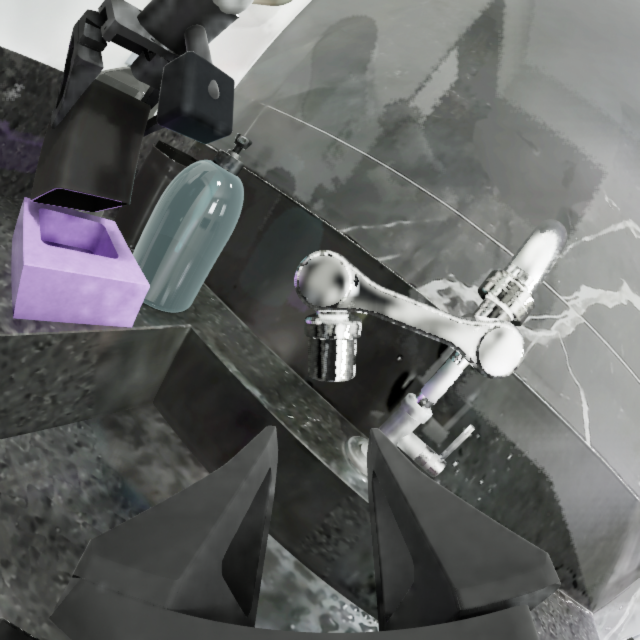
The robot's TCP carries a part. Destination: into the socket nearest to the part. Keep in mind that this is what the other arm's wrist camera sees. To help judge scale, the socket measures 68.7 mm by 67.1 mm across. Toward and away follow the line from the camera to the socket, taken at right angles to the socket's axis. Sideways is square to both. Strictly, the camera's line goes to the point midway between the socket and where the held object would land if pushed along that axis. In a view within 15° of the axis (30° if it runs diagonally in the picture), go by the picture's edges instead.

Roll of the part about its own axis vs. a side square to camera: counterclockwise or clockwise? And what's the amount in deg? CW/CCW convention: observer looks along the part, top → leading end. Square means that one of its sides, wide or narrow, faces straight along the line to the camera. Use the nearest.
Counterclockwise, 25 degrees
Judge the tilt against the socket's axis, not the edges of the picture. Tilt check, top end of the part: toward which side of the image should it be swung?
Right
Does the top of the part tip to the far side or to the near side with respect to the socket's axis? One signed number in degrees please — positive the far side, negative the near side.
29
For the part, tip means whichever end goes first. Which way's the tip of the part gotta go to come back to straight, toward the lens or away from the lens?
Away
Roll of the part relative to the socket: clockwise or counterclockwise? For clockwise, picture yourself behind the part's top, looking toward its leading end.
Counterclockwise
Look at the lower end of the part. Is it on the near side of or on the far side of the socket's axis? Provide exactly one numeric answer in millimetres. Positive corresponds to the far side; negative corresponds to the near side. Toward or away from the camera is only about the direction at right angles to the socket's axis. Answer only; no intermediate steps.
-3.5
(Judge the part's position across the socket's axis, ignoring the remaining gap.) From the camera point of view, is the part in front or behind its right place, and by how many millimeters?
In front, 3.5 mm
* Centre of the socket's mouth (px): (76, 232)
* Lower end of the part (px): (77, 201)
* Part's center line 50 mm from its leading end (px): (90, 142)
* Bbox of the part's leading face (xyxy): [27, 186, 133, 212]
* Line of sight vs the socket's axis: 68 degrees
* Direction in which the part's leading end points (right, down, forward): [-0.09, 0.99, 0.10]
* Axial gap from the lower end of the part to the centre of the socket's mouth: 25.2 mm
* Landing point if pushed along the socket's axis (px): (66, 230)
